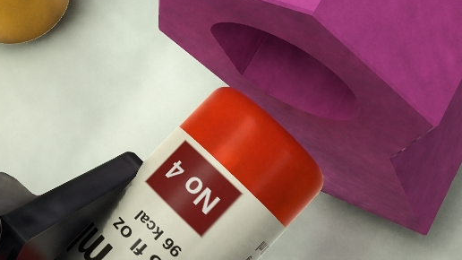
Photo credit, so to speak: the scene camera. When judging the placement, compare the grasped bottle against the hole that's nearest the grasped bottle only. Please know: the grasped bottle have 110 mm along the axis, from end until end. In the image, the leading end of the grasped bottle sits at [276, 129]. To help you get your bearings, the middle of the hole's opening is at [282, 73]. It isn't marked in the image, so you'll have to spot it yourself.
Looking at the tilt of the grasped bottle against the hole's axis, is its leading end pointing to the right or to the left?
Right
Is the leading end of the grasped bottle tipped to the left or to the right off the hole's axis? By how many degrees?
13 degrees right
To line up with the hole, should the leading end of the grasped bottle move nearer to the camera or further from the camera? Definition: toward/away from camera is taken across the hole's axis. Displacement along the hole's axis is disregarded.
Nearer
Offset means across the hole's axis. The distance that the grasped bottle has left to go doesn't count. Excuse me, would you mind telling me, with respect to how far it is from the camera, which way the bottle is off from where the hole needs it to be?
Too far from the camera
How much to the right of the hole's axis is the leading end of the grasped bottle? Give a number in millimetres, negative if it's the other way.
5.1
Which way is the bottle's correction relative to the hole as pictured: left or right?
Left
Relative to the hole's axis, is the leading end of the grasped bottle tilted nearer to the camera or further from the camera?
Nearer
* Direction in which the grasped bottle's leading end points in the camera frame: [0.68, -0.72, 0.15]
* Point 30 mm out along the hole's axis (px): [213, 191]
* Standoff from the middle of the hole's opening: 9.3 mm
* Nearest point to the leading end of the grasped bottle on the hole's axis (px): [262, 108]
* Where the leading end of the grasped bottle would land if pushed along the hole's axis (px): [296, 95]
